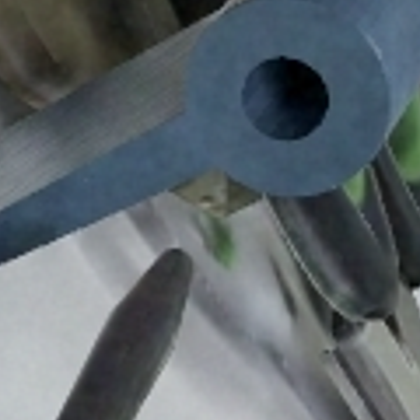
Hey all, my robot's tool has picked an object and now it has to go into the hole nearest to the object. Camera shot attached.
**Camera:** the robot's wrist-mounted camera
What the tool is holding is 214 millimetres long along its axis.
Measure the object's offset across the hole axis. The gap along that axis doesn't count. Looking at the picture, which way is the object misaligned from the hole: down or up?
Down

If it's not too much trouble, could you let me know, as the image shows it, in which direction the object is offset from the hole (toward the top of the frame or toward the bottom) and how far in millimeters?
Toward the bottom of the frame, 9.2 mm

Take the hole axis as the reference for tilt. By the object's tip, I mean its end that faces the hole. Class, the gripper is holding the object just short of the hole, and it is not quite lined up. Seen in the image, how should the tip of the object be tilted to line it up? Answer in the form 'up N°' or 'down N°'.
down 4°

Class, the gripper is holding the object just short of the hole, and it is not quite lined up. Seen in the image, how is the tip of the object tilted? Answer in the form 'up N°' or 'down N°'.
up 4°

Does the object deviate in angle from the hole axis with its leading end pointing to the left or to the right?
Left

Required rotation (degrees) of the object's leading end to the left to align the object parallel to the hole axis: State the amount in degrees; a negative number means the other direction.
-2

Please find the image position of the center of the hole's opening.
(285, 99)

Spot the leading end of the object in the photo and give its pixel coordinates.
(177, 263)

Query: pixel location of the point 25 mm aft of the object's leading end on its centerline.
(94, 409)

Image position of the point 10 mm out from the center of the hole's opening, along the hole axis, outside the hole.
(254, 141)

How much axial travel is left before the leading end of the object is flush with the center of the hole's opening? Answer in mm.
18.2 mm

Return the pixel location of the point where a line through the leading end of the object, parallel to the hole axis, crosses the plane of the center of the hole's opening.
(235, 182)

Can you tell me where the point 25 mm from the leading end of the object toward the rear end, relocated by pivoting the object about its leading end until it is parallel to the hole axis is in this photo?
(87, 387)

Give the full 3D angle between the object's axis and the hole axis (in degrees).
5 degrees

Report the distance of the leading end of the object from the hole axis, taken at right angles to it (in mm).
9.9 mm
